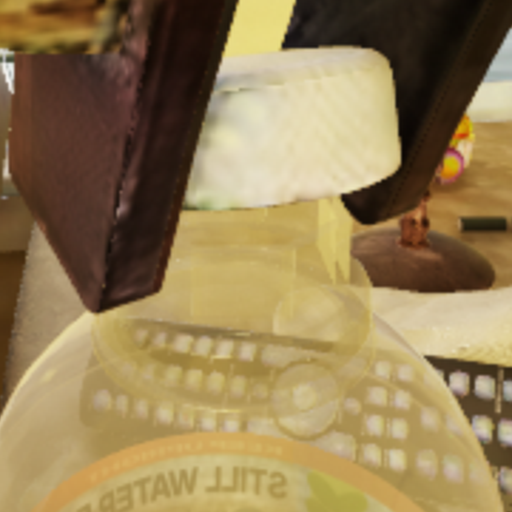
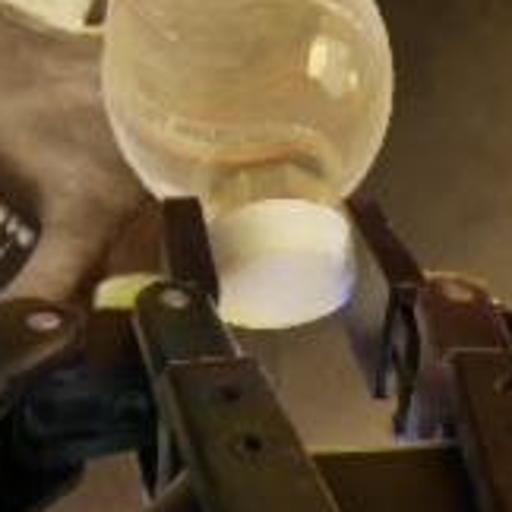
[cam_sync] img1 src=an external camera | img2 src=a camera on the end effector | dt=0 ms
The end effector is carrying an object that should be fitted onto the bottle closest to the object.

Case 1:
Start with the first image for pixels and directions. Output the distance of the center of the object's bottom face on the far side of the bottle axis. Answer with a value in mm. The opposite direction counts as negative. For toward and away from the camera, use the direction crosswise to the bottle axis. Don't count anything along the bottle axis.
-0.5
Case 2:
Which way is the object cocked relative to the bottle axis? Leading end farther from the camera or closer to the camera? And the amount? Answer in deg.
8° closer
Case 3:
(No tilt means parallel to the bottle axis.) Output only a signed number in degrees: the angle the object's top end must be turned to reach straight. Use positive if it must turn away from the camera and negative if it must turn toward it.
-8
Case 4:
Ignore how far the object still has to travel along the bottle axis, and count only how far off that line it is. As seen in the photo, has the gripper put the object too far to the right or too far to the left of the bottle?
It has put it too far to the right.
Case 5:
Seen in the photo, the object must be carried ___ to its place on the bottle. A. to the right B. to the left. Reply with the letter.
B
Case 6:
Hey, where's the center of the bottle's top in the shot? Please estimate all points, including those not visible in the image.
x=233, y=203
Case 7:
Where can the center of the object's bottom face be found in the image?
x=249, y=172
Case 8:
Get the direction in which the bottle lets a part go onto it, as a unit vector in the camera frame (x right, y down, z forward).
[0.02, 0.95, 0.31]
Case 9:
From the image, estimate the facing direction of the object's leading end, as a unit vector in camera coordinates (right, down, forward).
[0.12, 0.98, 0.16]
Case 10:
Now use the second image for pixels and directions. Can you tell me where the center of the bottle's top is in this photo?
x=275, y=233
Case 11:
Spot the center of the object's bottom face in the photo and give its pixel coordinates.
x=273, y=243
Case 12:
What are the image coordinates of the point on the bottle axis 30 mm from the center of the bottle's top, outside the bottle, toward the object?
x=296, y=365
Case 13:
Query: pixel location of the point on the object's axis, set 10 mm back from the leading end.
x=278, y=290
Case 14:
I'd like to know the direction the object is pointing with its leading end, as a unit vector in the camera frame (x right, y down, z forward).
[-0.02, -0.82, 0.57]
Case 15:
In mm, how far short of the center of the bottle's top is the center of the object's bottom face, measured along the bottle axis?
3.6 mm
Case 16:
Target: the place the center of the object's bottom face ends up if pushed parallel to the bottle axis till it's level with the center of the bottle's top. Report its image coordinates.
x=271, y=228
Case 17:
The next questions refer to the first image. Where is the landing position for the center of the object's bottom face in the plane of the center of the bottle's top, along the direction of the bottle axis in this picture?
x=249, y=205
